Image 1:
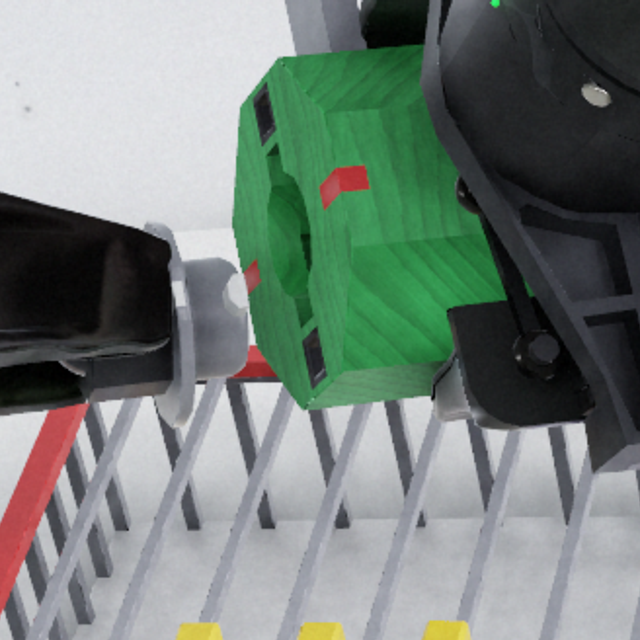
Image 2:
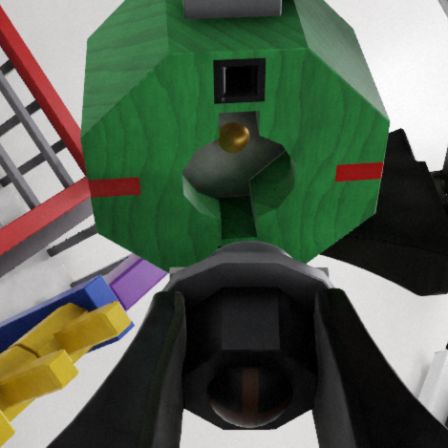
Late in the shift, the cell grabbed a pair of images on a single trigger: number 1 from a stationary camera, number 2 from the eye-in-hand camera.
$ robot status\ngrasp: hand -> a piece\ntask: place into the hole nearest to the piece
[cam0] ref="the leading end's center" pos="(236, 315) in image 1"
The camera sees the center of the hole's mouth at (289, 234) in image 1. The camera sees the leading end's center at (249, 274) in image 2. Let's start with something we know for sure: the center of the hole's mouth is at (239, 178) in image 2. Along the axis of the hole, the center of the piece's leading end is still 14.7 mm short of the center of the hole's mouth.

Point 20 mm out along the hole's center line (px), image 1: (195, 244)
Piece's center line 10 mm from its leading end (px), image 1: (187, 320)
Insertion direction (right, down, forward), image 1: [0.95, -0.11, 0.29]
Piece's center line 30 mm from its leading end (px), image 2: (249, 384)
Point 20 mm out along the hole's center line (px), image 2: (249, 242)
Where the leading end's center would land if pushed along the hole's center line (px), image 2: (242, 228)
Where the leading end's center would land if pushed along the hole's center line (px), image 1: (306, 307)
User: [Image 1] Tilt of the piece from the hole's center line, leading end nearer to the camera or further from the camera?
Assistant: Nearer
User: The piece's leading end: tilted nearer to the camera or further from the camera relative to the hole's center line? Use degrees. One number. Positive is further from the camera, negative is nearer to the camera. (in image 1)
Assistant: -6
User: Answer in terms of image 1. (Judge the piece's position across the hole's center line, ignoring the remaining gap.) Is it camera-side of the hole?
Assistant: Yes.
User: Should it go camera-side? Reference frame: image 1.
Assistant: No.
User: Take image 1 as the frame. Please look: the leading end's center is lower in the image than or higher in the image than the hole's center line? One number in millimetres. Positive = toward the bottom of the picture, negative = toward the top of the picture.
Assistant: 15
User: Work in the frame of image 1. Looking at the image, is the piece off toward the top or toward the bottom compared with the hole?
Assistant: It's off toward the bottom of the image.
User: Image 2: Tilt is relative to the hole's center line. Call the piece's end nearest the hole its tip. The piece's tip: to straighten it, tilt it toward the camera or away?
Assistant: Toward, by 2°.
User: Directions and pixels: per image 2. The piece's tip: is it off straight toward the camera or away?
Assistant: Away, by 2°.
